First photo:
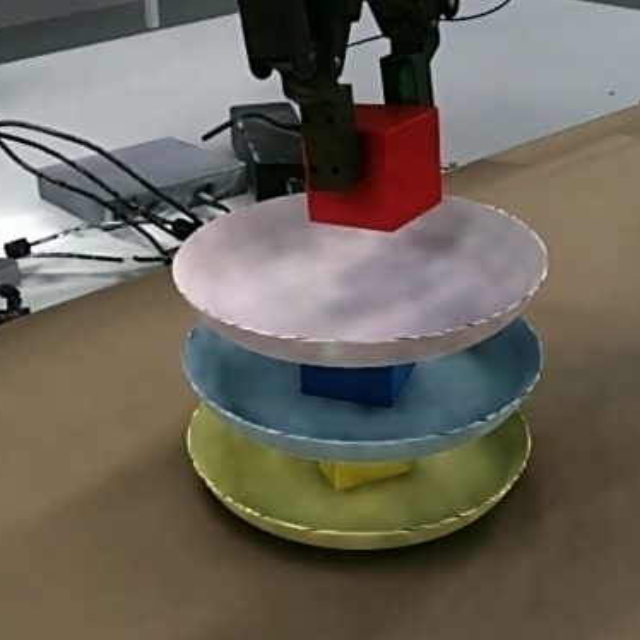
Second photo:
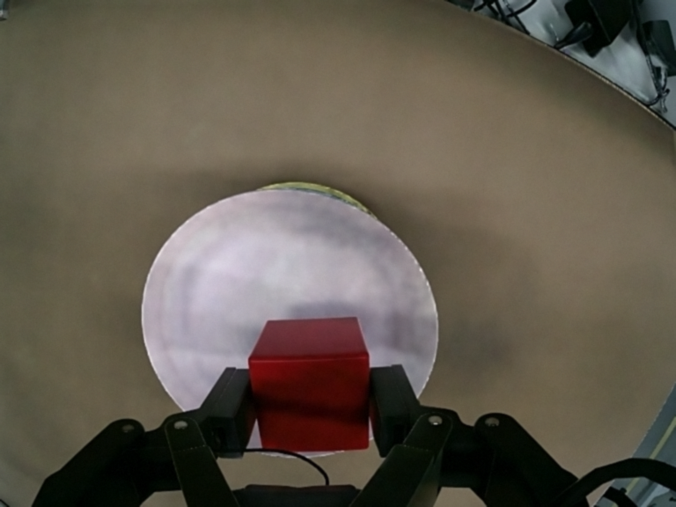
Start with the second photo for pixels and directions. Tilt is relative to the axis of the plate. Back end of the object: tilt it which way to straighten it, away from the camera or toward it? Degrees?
Away from the camera, 6.0°

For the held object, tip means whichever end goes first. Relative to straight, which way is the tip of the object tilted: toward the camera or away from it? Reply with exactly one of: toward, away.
away

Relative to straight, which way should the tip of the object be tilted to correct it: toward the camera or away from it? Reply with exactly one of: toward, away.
toward

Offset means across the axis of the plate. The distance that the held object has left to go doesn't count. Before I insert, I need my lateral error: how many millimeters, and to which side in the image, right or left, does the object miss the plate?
18.9 mm, right

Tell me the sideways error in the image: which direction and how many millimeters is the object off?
Right, 18.9 mm

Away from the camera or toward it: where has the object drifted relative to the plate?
Toward it

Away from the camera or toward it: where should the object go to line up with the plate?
Away from it
